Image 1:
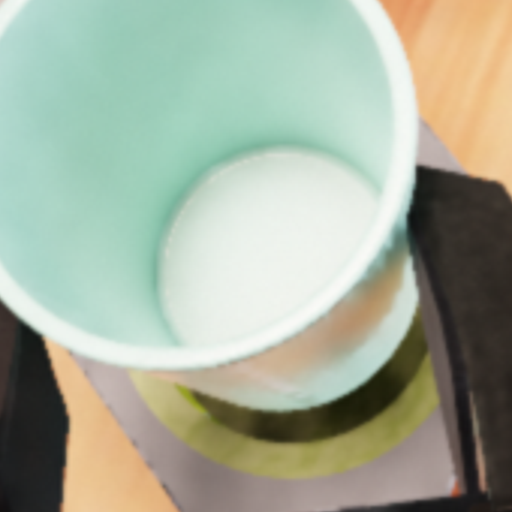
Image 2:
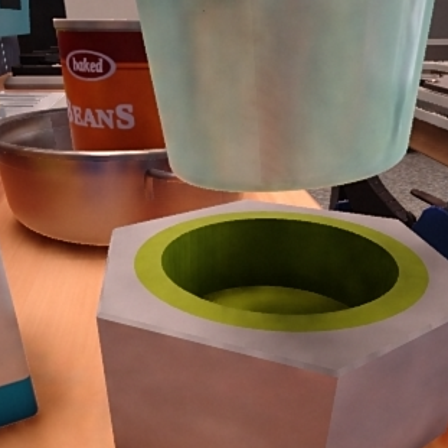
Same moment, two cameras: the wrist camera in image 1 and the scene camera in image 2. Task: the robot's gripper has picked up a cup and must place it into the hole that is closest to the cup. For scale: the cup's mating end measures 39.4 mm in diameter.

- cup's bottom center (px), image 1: (282, 271)
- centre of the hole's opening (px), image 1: (289, 292)
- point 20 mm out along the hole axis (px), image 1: (276, 272)
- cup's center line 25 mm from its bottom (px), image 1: (248, 227)
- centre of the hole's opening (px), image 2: (277, 256)
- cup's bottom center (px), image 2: (284, 164)
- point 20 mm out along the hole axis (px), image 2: (287, 138)
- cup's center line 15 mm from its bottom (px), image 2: (282, 58)
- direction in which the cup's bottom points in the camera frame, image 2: [0.09, 0.85, 0.52]
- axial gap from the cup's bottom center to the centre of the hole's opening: 16 mm
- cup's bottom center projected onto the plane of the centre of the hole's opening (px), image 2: (277, 255)
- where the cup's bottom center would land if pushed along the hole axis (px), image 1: (292, 287)
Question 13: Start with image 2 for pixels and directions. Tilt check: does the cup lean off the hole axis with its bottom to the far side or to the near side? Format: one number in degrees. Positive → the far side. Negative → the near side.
-1
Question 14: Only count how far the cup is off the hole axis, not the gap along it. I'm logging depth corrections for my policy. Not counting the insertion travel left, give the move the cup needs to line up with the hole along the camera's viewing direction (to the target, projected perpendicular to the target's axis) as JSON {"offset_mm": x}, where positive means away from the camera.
{"offset_mm": -1}
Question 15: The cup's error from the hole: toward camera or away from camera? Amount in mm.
Away from camera, 1 mm.
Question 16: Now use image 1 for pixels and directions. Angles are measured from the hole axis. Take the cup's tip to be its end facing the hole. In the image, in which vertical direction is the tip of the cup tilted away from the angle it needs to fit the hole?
Down
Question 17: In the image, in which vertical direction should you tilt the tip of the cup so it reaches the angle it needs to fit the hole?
Up
